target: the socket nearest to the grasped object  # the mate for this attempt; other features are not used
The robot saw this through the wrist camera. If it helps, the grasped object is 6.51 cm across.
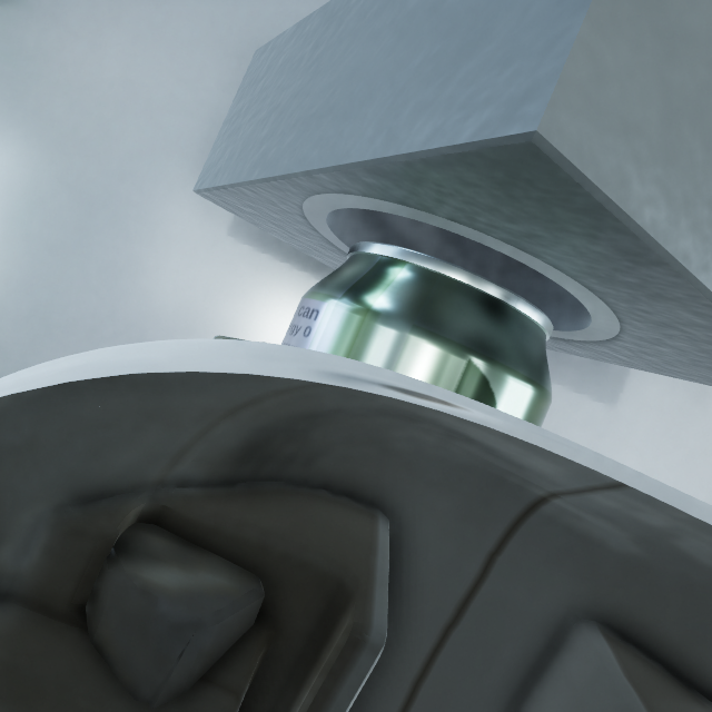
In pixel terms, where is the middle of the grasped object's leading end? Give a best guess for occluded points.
[449, 289]
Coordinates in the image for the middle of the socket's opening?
[452, 275]
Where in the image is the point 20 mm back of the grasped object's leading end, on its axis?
[417, 363]
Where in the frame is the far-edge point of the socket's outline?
[443, 298]
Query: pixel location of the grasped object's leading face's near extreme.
[459, 265]
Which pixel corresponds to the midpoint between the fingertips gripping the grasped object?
[379, 435]
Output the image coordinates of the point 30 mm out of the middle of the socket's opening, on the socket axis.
[406, 383]
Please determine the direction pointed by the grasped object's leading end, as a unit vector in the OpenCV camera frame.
[0.40, -0.92, 0.04]
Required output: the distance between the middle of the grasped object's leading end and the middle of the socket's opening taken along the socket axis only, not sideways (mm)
5 mm
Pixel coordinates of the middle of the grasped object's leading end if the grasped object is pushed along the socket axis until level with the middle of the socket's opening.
[456, 272]
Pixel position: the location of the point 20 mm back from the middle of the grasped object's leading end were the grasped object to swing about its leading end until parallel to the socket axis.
[417, 363]
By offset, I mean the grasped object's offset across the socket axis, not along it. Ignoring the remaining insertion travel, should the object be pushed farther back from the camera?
Yes.
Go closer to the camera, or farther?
Farther.
